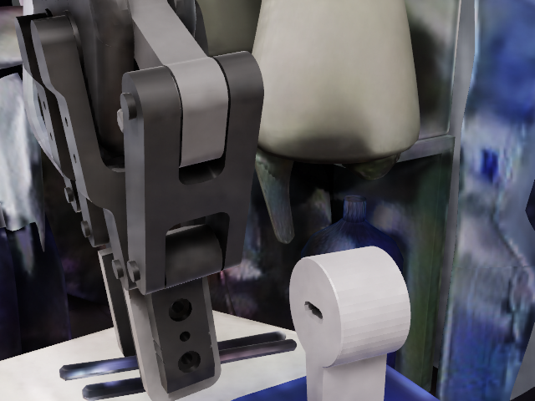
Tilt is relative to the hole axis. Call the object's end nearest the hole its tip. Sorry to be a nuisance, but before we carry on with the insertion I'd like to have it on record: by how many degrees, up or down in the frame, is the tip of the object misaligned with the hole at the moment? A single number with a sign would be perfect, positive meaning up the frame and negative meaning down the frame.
-2°
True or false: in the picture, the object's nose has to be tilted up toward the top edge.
True
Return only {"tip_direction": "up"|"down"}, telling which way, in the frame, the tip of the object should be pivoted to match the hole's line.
{"tip_direction": "up"}
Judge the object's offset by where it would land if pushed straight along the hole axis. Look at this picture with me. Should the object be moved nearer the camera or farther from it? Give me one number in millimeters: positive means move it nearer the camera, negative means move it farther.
+4 mm
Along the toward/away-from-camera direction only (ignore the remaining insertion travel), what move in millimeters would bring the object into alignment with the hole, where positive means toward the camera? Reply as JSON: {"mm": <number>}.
{"mm": 4}
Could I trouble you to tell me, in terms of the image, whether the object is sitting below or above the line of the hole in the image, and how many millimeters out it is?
Below, 7 mm
